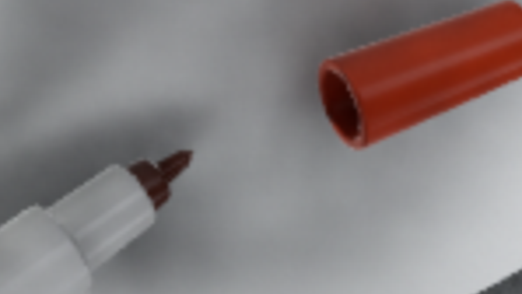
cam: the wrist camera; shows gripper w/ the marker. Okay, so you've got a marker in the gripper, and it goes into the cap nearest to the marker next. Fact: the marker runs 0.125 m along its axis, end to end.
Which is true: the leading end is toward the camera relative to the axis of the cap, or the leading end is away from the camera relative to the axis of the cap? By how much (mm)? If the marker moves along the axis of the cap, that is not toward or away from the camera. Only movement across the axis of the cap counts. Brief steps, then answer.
Leading end at (193, 151), cap at (340, 105)
Gap along the axis ≈ 26.6 mm
Pushed straight in, it lands at (337, 95)
Its miss has a component of 1.3 px toward the camera
Scale that way ≈ 2.23 px/mm
Offset = 1.3 / 2.23 = 0.6 mm
Answer: Toward, 0.6 mm
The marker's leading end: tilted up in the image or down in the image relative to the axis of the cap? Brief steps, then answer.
Leading end at (193, 151)
30 mm back along its center line: (41, 260)
If it were straight, that would be at (16, 219)
The difference has a component of 46.8 px down in the image
At about 6.6 px/mm, that's 46.8 / 6.6 = 7.1 mm
Its tail end leans asin(7.1 / 30) = 14° that way, so its leading end points up in the image
Answer: Up
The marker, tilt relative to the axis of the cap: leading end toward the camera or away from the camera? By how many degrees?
Away, 7 deg
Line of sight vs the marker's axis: 69 deg
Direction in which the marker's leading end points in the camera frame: [0.74, -0.54, 0.40]
